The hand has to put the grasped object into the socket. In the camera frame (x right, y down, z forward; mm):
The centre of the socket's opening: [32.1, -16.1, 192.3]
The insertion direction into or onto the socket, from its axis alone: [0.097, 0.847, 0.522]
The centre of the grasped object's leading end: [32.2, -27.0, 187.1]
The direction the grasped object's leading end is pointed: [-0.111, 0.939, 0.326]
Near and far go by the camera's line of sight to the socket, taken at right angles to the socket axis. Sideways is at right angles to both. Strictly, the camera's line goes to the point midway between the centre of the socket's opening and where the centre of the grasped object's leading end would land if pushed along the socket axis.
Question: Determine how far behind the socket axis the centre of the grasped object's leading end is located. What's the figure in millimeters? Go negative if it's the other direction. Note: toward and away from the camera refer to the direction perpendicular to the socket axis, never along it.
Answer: 1.5
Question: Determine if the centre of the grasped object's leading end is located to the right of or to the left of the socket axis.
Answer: Right
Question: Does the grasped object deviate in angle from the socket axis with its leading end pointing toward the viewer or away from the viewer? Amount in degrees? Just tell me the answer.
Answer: Toward, 14 deg
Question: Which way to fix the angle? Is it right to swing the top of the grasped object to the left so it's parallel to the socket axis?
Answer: Yes
